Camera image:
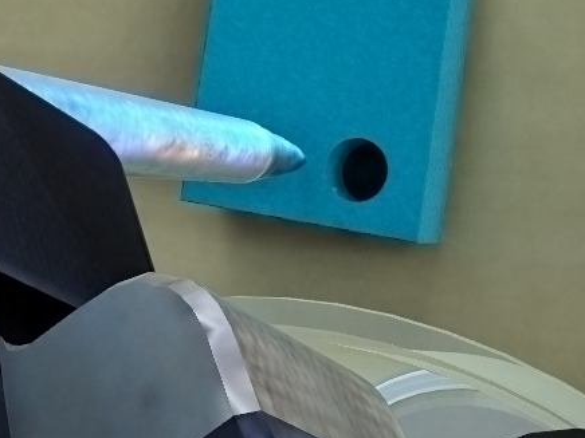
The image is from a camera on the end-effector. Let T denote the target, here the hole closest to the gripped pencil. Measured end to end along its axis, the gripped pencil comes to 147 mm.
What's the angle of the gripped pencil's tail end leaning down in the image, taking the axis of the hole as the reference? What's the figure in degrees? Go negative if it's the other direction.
1

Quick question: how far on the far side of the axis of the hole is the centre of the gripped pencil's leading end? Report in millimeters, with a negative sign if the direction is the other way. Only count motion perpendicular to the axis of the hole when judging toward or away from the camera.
8.6

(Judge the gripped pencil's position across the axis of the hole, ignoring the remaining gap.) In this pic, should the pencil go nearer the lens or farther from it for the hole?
Nearer

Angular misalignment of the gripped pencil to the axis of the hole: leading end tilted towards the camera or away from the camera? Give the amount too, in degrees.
1° away

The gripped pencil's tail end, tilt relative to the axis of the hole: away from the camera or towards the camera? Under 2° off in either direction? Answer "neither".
neither

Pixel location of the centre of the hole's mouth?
(356, 169)

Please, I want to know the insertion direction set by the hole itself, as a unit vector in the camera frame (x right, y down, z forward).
[0.44, 0.16, 0.88]

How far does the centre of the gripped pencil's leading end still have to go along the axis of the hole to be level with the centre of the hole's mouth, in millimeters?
Can't tell exactly when looking along the axis: probably 0 to 15 mm. A side view would settle it.

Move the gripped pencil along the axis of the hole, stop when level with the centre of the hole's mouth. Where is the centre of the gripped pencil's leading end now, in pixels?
(306, 160)
